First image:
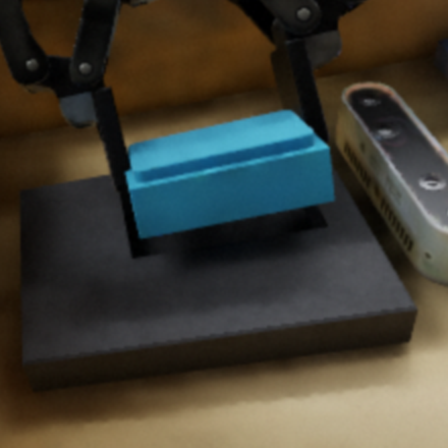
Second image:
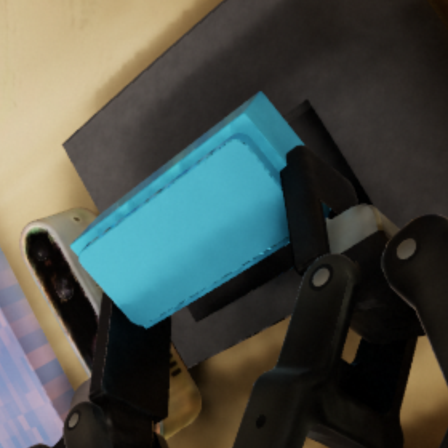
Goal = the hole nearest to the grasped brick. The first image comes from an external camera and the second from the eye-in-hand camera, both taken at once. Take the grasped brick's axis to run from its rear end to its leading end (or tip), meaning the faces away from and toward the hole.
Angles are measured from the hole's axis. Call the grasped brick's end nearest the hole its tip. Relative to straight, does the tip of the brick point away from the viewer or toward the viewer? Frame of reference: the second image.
away
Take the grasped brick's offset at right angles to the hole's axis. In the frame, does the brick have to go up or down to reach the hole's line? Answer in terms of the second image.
It has to go down in the frame.
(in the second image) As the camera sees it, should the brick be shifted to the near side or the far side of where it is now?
the near side
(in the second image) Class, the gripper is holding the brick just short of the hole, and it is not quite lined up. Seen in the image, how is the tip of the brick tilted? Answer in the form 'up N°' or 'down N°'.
up 18°
